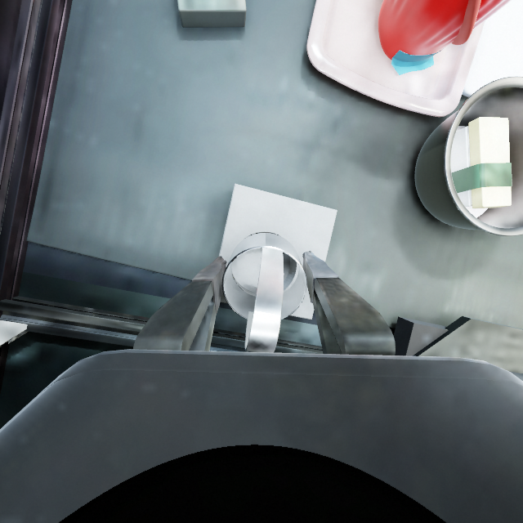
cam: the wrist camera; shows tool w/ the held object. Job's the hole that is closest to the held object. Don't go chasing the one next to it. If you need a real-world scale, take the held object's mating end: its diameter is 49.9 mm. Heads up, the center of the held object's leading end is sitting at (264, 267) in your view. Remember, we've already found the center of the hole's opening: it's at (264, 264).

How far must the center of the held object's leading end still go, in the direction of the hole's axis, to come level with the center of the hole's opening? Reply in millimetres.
Hard to tell from nearly end-on: probably 21 to 44 mm. A side view would settle it.
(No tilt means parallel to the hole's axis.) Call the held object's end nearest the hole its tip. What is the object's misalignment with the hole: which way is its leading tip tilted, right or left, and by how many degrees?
Right, 9 degrees
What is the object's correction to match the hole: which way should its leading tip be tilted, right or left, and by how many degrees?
Left, 9 degrees
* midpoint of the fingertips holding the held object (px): (264, 260)
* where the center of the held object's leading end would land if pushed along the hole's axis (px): (259, 264)
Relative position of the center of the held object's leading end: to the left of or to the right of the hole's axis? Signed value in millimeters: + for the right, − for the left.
-3.8
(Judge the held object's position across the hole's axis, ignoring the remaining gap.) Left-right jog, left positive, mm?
-3.8 mm
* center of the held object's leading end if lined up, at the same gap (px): (270, 267)
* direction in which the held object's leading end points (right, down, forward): [0.02, -0.35, 0.94]
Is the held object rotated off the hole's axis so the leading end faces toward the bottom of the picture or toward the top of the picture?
up
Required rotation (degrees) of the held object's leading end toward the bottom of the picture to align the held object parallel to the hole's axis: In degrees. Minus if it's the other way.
17
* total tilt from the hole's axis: 19 degrees
